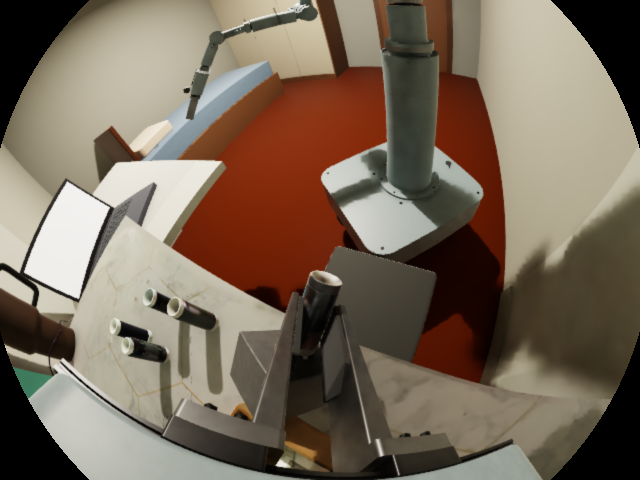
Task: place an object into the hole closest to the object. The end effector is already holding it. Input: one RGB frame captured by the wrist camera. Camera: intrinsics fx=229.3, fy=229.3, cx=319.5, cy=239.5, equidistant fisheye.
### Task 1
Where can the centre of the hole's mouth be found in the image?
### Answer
[300, 348]

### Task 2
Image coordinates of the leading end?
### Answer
[301, 346]

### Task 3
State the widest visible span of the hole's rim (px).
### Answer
35 px

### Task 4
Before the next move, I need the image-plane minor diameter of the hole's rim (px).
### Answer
19 px

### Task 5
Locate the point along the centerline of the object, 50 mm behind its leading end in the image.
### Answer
[325, 280]

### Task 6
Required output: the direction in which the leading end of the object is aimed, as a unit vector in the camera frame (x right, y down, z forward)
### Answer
[-0.31, 0.93, 0.21]

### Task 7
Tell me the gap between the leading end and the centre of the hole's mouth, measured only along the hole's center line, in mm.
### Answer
1.9 mm

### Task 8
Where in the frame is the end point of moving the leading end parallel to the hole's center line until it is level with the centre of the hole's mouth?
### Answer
[300, 348]

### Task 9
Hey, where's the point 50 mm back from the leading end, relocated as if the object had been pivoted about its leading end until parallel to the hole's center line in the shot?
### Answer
[327, 278]

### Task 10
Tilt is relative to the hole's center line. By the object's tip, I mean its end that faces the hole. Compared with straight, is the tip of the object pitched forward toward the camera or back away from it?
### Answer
The tip is pitched back away from the camera.

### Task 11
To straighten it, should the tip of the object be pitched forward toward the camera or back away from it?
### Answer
The tip should be pitched forward toward the camera.
